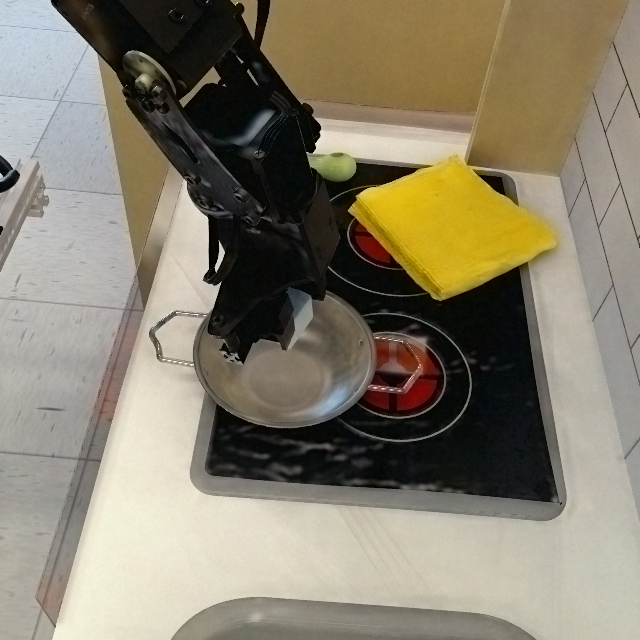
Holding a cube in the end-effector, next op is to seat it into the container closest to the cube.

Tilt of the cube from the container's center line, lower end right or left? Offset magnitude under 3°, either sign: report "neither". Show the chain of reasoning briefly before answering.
Lower end at (282, 323)
10 mm back along its center line: (281, 314)
If it were straight, that would be at (282, 311)
The difference has a component of 1.5 px left
At about 1.88 px/mm, that's 1.5 / 1.88 = 0.8 mm
Its rear end leans asin(0.8 / 10) = 5° that way, so its lower end points right
=> right
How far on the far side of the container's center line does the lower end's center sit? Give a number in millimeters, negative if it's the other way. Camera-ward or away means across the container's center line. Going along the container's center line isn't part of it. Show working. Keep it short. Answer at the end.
Lower end at (282, 323), container at (285, 348)
Gap along the axis ≈ 4.8 mm
Pushed straight in, it lands at (282, 328)
Its miss has a component of 19.4 px farther from the camera
Scale that way ≈ 1.44 px/mm
Offset = 19.4 / 1.44 = 13.5 mm
=> 13.5
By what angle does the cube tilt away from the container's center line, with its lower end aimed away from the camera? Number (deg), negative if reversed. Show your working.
If it were straight, the cube would be seen about 40° from end-on
It's seen about 29° from end-on
Its rear end leans 40 - 29 = 11° closer to the camera, so its lower end points farther from the camera
=> 11
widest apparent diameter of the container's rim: 171 px
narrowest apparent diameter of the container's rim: 136 px
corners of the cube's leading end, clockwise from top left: (275, 296), (313, 317), (289, 351), (250, 329)
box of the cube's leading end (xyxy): [250, 296, 313, 351]
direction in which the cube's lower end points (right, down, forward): [0.01, 0.49, 0.87]
